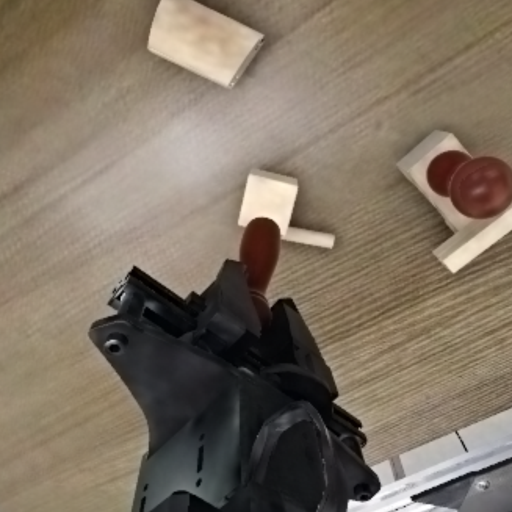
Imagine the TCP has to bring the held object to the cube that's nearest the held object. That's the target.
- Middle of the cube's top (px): (267, 206)
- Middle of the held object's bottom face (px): (263, 231)
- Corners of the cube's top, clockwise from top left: (248, 174), (298, 186), (285, 237), (237, 225)
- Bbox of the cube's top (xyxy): [237, 174, 298, 237]
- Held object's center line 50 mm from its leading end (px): (251, 294)
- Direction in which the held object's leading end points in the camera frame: [0.10, -0.56, 0.82]

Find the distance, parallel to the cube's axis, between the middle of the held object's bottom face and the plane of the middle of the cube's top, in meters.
Unclear when looking along the axis: probably 0.0170 to 0.0440 m. A look from the side would settle it.
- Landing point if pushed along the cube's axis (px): (266, 213)

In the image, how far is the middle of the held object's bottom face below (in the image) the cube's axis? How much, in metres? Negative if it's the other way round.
+0.0043

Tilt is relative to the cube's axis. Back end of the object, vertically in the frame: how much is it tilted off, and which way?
15°, down

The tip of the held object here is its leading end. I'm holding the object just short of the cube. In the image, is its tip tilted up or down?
Up

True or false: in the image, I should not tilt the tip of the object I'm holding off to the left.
False

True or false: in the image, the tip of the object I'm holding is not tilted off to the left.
True

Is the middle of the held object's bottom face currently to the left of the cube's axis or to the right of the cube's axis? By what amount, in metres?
Left, 0.0006 m
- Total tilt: 15°
